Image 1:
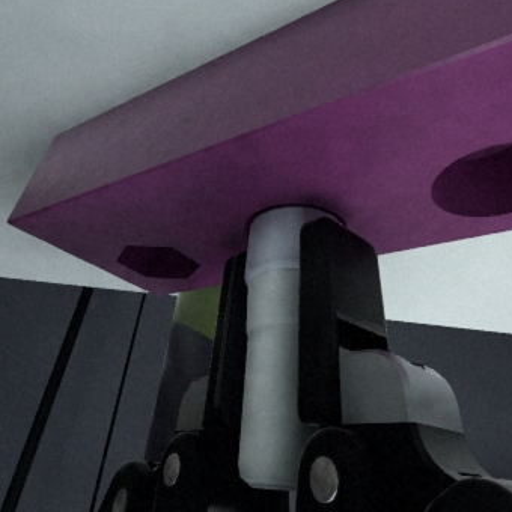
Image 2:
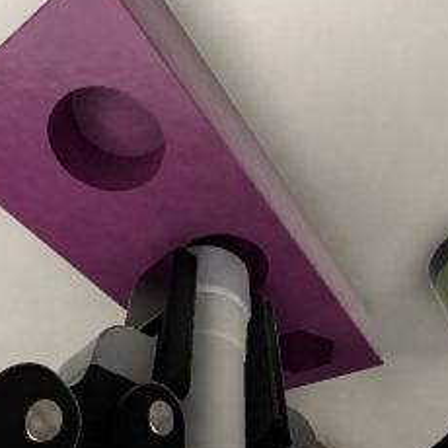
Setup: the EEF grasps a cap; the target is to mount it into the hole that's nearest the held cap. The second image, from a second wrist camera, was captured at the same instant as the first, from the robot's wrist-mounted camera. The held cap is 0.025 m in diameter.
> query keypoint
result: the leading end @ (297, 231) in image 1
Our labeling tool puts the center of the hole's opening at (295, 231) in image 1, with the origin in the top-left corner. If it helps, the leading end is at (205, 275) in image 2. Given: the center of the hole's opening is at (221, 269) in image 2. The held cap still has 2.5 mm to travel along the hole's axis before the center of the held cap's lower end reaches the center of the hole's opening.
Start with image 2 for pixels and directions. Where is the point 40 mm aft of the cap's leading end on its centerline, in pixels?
(198, 418)
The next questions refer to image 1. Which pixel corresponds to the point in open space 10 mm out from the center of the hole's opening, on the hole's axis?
(295, 265)
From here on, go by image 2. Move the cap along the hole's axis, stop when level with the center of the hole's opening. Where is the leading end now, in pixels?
(206, 268)
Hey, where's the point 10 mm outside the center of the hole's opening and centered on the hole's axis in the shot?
(221, 295)
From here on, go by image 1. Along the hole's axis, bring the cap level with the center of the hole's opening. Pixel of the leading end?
(297, 223)
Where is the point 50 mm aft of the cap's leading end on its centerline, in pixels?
(290, 477)
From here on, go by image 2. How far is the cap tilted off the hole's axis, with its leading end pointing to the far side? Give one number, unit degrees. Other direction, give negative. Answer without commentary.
-1
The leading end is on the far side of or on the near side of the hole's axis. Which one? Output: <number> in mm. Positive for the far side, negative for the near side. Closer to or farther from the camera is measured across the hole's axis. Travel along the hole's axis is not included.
0
